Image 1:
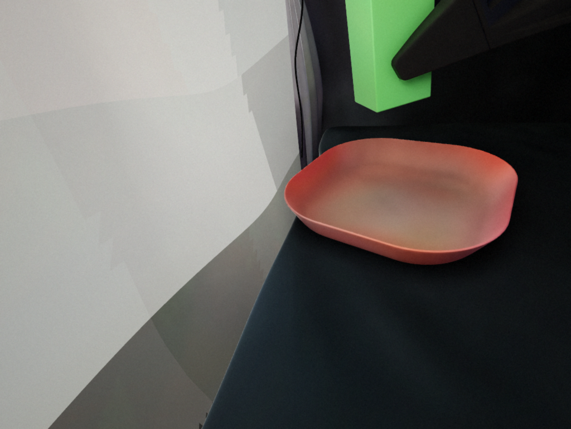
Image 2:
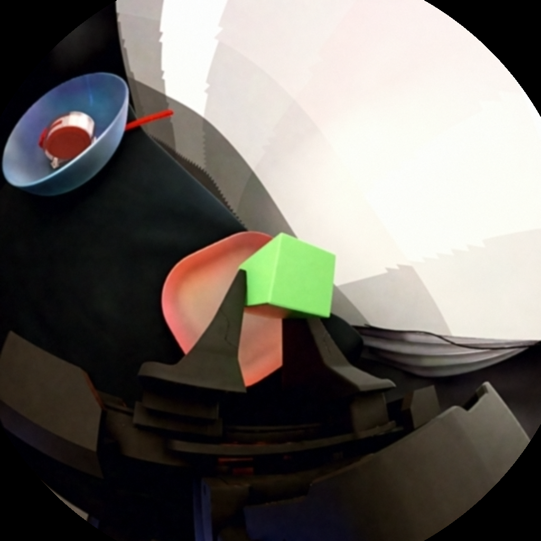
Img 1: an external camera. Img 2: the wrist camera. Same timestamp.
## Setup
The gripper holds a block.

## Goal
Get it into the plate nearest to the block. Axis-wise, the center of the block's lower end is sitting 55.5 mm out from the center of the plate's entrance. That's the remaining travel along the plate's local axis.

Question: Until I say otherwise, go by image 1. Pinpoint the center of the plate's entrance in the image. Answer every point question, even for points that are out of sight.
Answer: [393, 177]
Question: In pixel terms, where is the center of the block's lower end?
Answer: [390, 99]
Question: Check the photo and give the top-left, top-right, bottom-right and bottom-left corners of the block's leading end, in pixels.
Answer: [354, 102], [401, 88], [431, 97], [376, 113]
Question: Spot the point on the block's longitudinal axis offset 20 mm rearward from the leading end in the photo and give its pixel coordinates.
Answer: [388, 58]
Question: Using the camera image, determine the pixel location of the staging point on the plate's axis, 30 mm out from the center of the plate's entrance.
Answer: [397, 134]
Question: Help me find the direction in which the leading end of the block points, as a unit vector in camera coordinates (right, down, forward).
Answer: [0.23, 0.81, 0.55]
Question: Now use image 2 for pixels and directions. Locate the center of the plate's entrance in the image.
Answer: [245, 310]
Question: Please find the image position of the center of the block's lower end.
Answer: [254, 292]
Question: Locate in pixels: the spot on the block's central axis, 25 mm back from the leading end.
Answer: [270, 287]
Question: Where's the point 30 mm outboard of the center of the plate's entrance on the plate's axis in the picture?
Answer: [255, 312]
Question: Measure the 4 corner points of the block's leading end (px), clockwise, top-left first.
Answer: [239, 265], [278, 277], [270, 318], [229, 309]
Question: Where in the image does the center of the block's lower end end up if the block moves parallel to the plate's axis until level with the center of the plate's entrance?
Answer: [236, 294]
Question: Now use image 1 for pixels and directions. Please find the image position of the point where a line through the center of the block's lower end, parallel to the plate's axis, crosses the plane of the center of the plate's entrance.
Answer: [384, 189]
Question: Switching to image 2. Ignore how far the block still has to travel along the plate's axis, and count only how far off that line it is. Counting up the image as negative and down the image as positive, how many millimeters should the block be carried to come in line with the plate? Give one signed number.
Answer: +14.8 mm
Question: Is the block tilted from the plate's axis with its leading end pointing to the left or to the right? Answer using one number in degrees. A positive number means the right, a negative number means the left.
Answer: -2.7
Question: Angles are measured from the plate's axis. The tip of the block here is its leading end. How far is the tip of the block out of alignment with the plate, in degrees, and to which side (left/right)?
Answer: 2.7 degrees, left
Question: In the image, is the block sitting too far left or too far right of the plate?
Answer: Left
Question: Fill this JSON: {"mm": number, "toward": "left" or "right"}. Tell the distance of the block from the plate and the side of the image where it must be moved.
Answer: {"mm": 8.6, "toward": "right"}
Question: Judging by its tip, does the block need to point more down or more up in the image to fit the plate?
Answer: up
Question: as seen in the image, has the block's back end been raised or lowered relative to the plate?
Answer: it's been raised.
